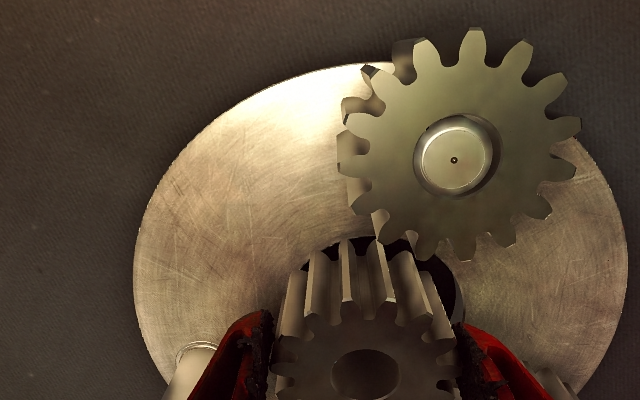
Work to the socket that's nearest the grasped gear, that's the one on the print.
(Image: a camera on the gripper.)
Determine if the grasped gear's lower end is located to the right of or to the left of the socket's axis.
left
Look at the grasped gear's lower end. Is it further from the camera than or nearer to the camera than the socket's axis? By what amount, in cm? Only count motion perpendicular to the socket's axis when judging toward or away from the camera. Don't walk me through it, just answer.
0.5 cm nearer
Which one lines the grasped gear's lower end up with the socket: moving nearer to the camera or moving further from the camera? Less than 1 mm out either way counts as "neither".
further
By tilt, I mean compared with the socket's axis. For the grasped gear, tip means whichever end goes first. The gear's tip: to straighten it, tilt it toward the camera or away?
Away, by 2°.
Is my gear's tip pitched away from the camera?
No.
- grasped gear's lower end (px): (359, 304)
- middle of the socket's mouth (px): (373, 317)
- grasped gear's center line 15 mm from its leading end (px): (362, 343)
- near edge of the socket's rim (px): (363, 236)
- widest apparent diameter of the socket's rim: 179 px
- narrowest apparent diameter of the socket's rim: 147 px
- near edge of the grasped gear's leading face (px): (350, 237)
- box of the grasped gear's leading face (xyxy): [282, 238, 436, 362]
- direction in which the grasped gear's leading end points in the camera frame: [0.03, -0.39, 0.92]
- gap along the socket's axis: 0.1 cm
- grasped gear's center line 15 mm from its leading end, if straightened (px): (362, 342)
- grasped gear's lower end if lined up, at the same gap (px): (373, 319)
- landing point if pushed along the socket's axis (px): (358, 302)
